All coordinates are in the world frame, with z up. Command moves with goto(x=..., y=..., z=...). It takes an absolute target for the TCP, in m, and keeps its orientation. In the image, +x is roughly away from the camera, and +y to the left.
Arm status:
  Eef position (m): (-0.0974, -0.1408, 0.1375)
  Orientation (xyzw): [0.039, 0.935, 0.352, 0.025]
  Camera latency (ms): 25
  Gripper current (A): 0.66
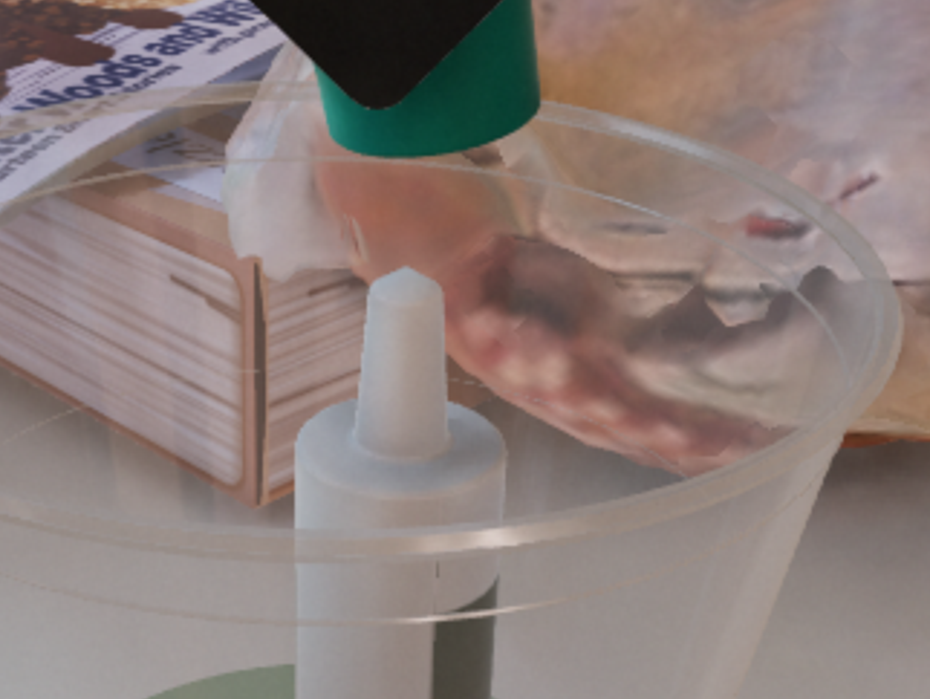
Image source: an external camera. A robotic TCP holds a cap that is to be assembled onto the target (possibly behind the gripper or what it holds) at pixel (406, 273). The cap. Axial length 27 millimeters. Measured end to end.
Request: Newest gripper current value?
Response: 0.66 A
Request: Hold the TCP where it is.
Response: goto(x=-0.0974, y=-0.1408, z=0.1375)
